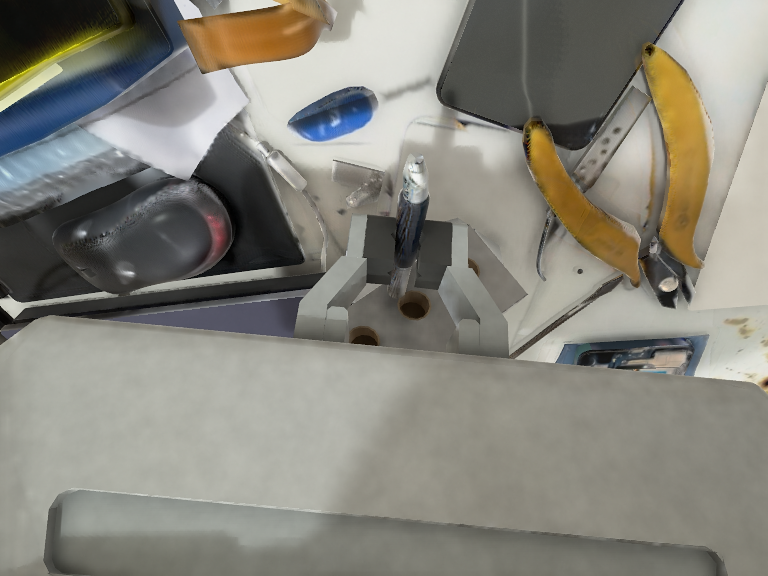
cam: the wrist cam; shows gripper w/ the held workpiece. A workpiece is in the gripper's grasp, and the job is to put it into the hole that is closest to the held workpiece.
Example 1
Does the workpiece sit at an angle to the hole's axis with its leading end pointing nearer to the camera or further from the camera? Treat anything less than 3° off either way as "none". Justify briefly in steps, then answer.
Leading end at [396, 291]
50 mm back along its center line: [405, 227]
If it were straight, that would be at [401, 246]
The difference has a component of 20.0 px further from the camera
At about 2.91 px/mm, that's 20.0 / 2.91 = 6.9 mm
Its rear end leans asin(6.9 / 50) = 8° that way, so its leading end points nearer to the camera
Final answer: nearer
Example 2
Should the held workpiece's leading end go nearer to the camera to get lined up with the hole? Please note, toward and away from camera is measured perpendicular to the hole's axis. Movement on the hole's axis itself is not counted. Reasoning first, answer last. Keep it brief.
Leading end at [396, 291], hole at [414, 305]
Gap along the axis ≈ 5.2 mm
Pushed straight in, it lands at [395, 294]
Its miss has a component of 6.4 px further from the camera
Scale that way ≈ 2.22 px/mm
Offset = 6.4 / 2.22 = 2.9 mm
Final answer: yes
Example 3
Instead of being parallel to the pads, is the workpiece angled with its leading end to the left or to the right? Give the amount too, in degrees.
right, 1°
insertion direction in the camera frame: [-0.01, 0.29, 0.96]
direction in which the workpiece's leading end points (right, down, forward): [-0.03, 0.42, 0.91]
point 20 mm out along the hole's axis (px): [418, 292]
